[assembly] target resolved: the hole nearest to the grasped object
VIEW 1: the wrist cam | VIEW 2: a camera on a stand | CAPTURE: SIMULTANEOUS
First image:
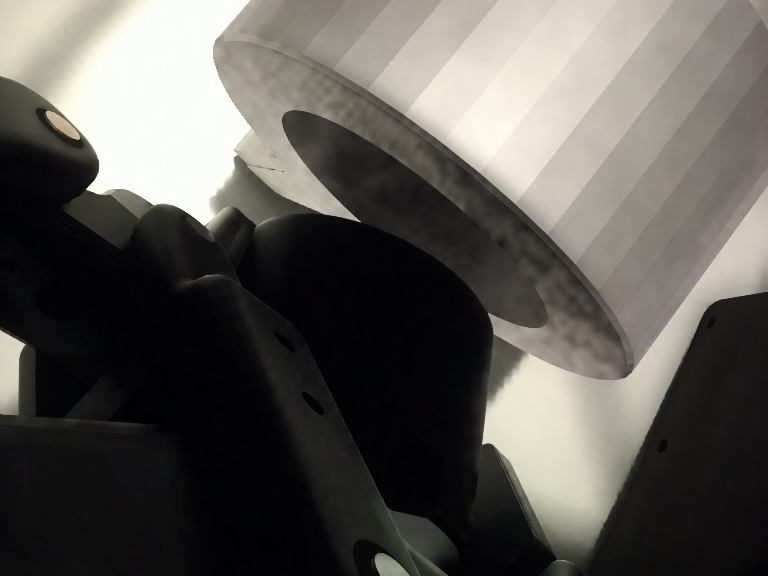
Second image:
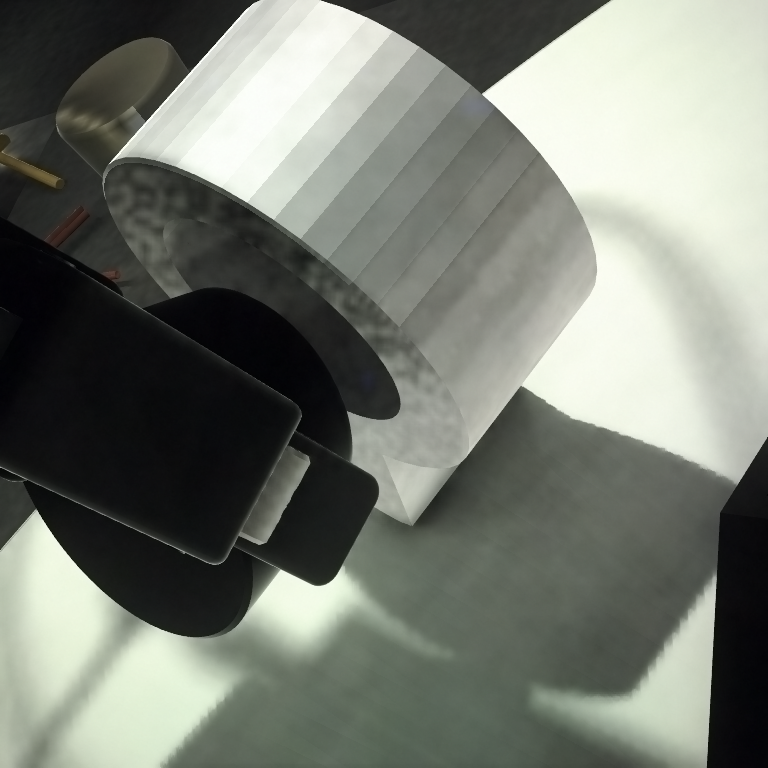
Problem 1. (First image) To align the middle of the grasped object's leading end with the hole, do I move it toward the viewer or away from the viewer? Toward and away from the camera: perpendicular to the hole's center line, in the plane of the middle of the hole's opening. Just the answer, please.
Toward

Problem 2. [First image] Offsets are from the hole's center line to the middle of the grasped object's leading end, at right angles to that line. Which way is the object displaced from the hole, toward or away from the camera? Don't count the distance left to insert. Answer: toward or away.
away

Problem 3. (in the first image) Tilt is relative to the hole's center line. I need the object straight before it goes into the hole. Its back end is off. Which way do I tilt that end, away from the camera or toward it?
Away from the camera.

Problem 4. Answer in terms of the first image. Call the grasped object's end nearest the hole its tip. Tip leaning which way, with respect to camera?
Away from the camera.

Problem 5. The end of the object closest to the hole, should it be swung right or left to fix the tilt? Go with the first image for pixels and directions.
It should be swung right.
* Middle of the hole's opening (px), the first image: (410, 225)
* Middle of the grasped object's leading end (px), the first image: (369, 294)
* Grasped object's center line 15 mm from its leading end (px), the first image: (336, 365)
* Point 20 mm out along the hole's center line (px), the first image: (339, 314)
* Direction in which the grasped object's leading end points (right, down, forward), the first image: [0.37, -0.81, 0.45]
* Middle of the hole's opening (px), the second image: (280, 322)
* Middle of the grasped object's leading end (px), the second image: (261, 394)
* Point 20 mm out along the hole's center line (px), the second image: (216, 399)
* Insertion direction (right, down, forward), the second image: [0.59, -0.75, 0.30]
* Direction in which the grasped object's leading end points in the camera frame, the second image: [0.63, -0.49, 0.61]
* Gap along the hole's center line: 13 mm
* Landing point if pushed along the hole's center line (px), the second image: (303, 342)
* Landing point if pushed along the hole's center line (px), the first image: (414, 237)

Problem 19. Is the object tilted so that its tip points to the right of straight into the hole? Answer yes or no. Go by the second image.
yes

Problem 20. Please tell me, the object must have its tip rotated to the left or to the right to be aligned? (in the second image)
To the left.

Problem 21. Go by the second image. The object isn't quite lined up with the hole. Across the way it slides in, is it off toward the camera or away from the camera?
away
